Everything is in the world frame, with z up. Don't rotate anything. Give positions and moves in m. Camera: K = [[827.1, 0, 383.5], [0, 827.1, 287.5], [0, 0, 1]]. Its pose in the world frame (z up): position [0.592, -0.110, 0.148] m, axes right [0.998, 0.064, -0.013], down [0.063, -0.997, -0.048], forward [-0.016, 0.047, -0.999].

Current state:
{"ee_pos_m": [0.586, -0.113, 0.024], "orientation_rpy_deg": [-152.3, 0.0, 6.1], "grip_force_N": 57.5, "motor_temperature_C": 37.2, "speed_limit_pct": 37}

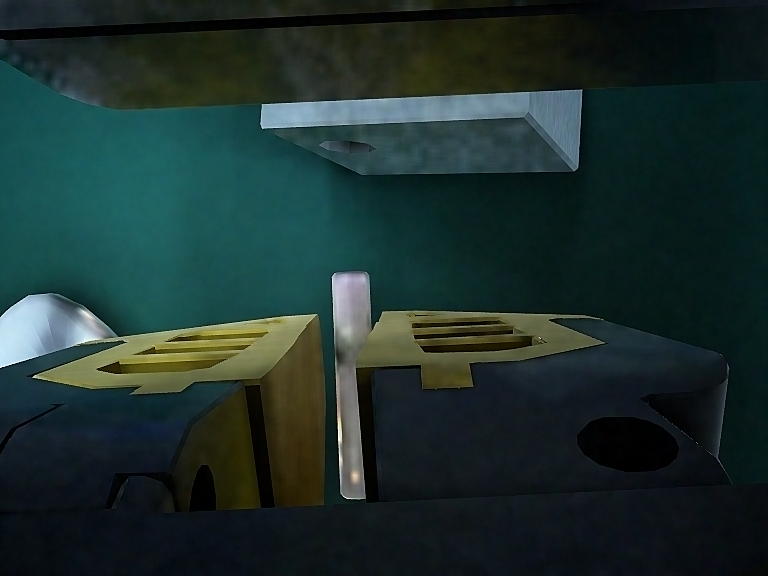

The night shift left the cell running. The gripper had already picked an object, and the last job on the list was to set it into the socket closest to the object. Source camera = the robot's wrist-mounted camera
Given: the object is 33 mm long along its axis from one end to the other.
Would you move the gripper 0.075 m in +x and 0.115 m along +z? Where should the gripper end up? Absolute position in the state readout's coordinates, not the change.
[0.661, -0.113, 0.139]
